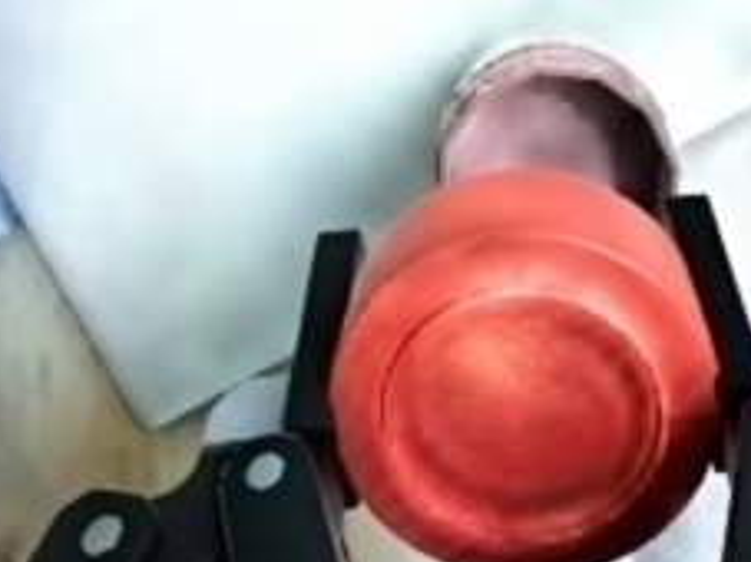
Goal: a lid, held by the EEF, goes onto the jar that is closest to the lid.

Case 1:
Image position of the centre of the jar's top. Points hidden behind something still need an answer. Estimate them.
(558, 188)
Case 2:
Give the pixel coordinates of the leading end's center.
(524, 335)
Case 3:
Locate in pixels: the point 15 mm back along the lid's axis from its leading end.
(524, 393)
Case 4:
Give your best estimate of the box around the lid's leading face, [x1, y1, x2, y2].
[348, 168, 701, 490]
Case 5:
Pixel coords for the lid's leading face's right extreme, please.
(702, 326)
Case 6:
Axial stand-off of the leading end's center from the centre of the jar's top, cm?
Unclear when looking along the axis: about 3.70 to 5.70 cm. A side view would settle it.
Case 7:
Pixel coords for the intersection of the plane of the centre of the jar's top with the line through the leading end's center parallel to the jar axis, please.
(524, 257)
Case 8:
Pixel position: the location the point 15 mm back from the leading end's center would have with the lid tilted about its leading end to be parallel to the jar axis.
(524, 376)
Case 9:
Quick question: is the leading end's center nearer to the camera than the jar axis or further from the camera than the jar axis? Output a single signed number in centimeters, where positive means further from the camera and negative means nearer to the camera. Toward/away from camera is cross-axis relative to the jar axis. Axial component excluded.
+1.34
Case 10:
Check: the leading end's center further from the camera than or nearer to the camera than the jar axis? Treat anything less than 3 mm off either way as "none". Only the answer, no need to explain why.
further
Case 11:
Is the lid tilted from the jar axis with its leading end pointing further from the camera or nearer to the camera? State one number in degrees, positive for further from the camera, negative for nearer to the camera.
-10
